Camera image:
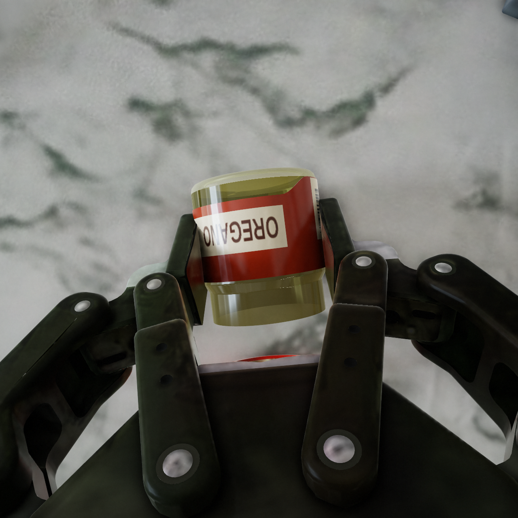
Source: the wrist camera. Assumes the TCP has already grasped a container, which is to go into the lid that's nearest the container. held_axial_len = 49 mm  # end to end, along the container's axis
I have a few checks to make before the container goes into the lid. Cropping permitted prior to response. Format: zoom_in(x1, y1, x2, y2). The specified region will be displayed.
zoom_in(120, 170, 440, 490)
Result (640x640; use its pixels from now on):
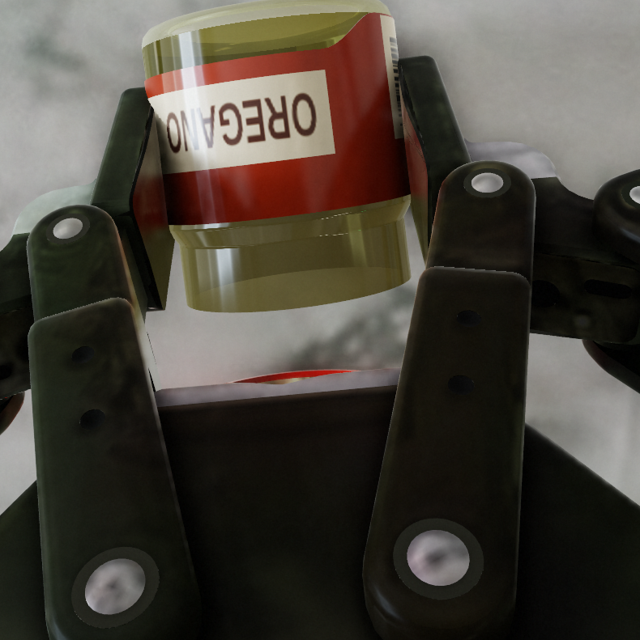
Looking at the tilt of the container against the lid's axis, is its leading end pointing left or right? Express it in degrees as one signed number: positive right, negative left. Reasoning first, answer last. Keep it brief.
Leading end at (298, 288)
30 mm back along its center line: (277, 121)
If it were straight, that would be at (279, 121)
The difference has a component of 2.9 px left
At about 5.62 px/mm, that's 2.9 / 5.62 = 0.5 mm
Its rear end leans asin(0.5 / 30) = 1° that way, so its leading end points right
Answer: +1
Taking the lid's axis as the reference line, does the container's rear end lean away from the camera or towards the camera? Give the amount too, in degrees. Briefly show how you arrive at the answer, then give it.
If it were straight, the container would be seen about 82° from end-on
It's seen about 81° from end-on
Its rear end leans 82 - 81 = 1° towards the camera, so its leading end points away from the camera
Answer: towards, 1 degree
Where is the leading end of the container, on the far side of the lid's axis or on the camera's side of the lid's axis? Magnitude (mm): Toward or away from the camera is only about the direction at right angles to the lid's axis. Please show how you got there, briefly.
Leading end at (298, 288), lid at (287, 399)
Gap along the axis ≈ 19.6 mm
Pushed straight in, it lands at (310, 396)
Its miss has a component of 0.2 px towards the camera
Scale that way ≈ 1.45 px/mm
Offset = 0.2 / 1.45 = 0.1 mm
Answer: camera's side, 0.1 mm
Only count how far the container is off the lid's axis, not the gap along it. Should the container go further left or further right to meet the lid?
left
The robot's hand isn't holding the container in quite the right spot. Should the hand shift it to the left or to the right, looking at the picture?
It should shift it to the left.
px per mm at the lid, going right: 5.6
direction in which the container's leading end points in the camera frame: [0.13, 0.99, 0.04]
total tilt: 2 degrees
